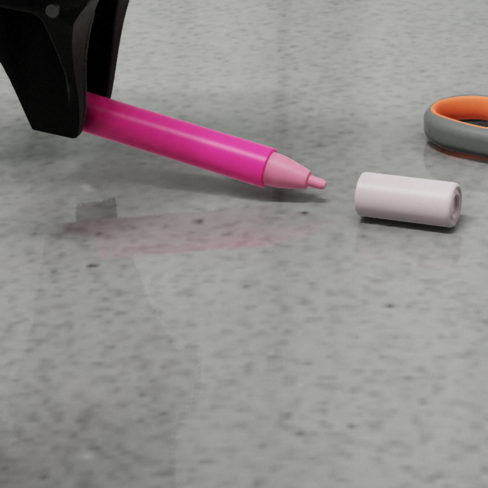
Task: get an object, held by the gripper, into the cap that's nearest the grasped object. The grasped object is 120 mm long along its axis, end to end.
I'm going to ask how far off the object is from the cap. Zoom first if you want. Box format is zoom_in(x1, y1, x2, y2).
zoom_in(230, 100, 390, 260)
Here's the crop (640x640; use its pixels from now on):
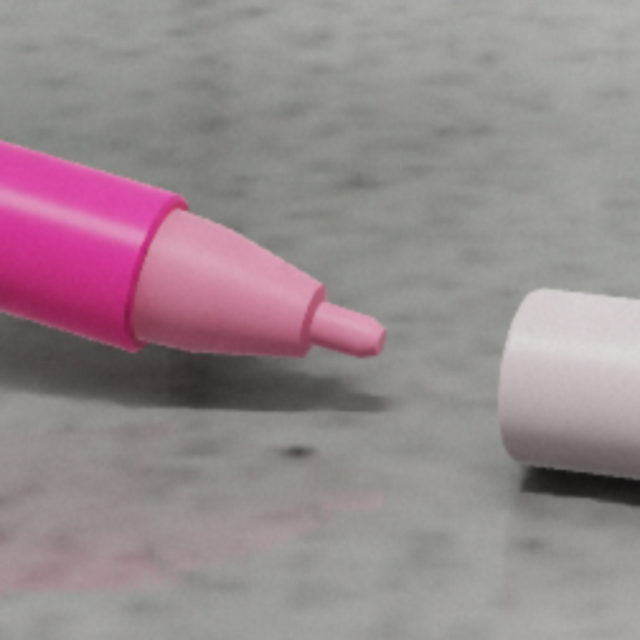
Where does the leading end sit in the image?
(381, 342)
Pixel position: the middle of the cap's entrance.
(528, 376)
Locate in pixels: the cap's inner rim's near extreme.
(503, 373)
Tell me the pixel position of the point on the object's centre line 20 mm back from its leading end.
(184, 282)
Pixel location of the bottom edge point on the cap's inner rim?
(518, 453)
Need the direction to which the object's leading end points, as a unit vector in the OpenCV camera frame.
[0.91, 0.30, -0.27]
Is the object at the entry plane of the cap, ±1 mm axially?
no
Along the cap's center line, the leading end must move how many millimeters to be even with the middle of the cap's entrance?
16.9 mm
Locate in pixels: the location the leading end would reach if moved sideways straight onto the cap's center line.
(357, 355)
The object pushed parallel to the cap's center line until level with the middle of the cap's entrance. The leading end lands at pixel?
(551, 363)
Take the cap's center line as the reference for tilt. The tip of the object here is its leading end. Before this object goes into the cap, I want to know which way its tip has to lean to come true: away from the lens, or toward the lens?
Toward the lens
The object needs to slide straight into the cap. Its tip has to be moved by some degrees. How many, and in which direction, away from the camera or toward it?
6 degrees, toward the camera.
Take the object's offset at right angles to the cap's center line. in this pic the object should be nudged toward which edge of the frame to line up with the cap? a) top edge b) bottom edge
b
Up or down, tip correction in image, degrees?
Up 10°
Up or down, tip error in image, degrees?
Down 10°
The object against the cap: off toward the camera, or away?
away
